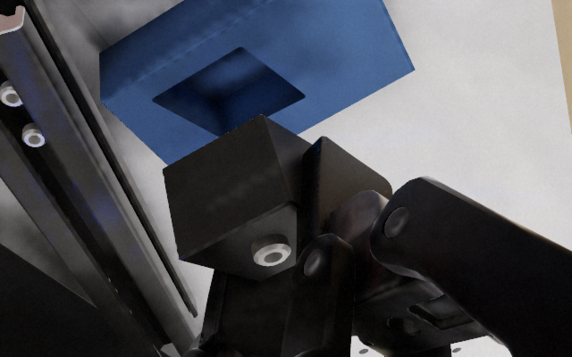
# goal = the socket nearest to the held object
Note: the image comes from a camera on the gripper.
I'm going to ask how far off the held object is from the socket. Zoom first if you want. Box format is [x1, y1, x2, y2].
[100, 10, 420, 330]
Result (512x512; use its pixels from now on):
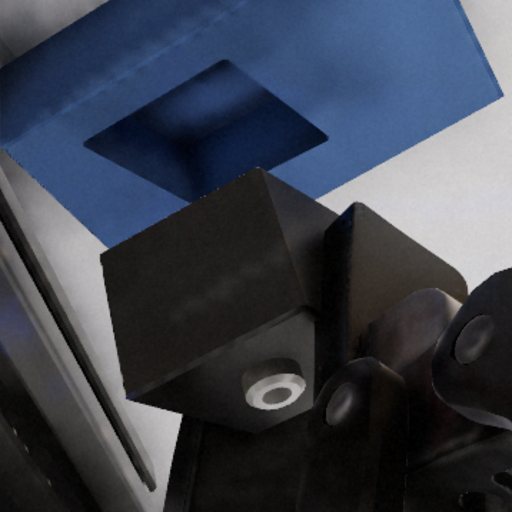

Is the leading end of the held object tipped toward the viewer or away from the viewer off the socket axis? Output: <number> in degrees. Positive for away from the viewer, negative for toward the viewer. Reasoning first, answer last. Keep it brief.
If it were straight, the held object would be seen about 45° from end-on
It's seen about 51° from end-on
Its tail end leans 51 - 45 = 6° away from the viewer, so its leading end points toward the viewer
So: -6

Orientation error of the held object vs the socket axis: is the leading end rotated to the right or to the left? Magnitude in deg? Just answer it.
left, 2°

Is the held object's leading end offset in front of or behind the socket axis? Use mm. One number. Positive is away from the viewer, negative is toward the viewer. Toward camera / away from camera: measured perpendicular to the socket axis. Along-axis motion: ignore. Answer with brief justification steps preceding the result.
Leading end at (235, 240), socket at (209, 141)
Gap along the axis ≈ 24.6 mm
Pushed straight in, it lands at (209, 137)
Its miss has a component of 3.7 px toward the viewer
Scale that way ≈ 4.82 px/mm
Offset = 3.7 / 4.82 = 0.8 mm
So: -0.8
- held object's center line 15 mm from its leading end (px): (259, 321)
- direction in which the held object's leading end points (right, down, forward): [-0.26, -0.76, 0.60]
